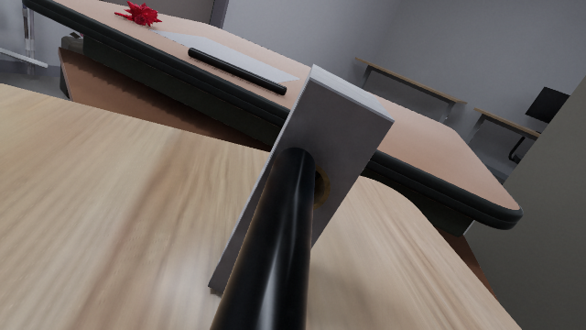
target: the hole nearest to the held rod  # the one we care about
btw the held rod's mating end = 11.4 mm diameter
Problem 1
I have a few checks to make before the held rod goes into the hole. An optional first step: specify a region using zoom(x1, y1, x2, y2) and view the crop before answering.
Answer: zoom(200, 50, 410, 260)
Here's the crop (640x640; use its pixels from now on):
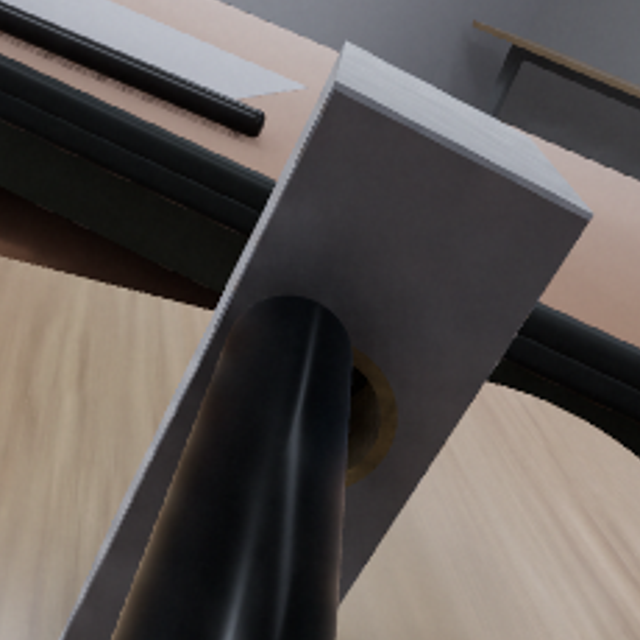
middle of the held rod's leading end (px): x=290, y=349
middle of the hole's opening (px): x=307, y=417
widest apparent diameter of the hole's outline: 146 px
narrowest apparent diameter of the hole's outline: 129 px
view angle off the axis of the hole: 28 degrees
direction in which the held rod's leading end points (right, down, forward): [0.10, -0.41, 0.91]
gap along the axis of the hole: 4.2 mm
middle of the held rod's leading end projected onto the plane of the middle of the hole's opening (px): x=293, y=331
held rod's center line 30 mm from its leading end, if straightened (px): x=250, y=549
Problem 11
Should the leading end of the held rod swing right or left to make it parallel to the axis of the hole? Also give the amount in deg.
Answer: left, 1 degree
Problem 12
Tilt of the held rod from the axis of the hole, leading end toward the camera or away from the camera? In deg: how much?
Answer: 0 degrees
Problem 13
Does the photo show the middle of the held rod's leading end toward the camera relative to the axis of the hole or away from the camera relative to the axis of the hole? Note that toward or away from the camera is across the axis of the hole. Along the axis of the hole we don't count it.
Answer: toward
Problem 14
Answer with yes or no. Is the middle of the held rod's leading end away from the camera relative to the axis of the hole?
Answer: no
